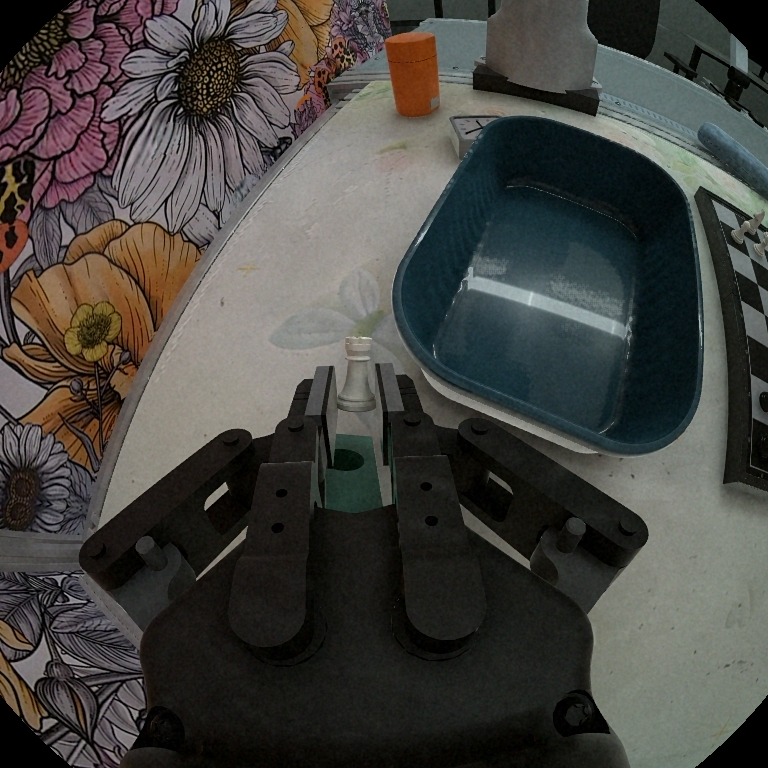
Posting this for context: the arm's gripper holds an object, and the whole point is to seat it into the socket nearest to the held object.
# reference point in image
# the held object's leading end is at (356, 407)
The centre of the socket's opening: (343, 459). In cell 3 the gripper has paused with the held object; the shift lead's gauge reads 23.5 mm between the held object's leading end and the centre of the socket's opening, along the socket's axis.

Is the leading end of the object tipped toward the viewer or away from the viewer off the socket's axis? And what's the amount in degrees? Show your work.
If it were straight, the object would be seen about 68° from end-on
It's seen about 74° from end-on
Its back end leans 74 - 68 = 6° away from the viewer, so its leading end points toward the viewer
So: 6° toward
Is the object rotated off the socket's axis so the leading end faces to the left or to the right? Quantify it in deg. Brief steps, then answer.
Leading end at (356, 407)
20 mm back along its center line: (357, 359)
If it were straight, that would be at (361, 360)
The difference has a component of 4.1 px to the left
At about 2.49 px/mm, that's 4.1 / 2.49 = 1.6 mm
Its back end leans asin(1.6 / 20) = 5° that way, so its leading end points to the right
So: 5° right
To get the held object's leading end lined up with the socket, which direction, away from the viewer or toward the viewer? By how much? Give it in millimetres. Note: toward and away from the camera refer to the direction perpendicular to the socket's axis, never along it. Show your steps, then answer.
Leading end at (356, 407), socket at (343, 459)
Gap along the axis ≈ 23.5 mm
Pushed straight in, it lands at (350, 455)
Its miss has a component of 4.1 px away from the viewer
Scale that way ≈ 1.14 px/mm
Offset = 4.1 / 1.14 = 3.6 mm
So: 3.6 mm toward
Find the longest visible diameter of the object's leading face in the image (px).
41
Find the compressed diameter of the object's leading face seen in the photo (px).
11
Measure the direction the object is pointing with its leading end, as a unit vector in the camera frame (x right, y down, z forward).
[-0.05, 0.98, 0.21]
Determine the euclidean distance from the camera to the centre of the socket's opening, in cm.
14.9 cm
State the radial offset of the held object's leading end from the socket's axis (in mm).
4.8
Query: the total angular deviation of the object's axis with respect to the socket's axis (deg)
7
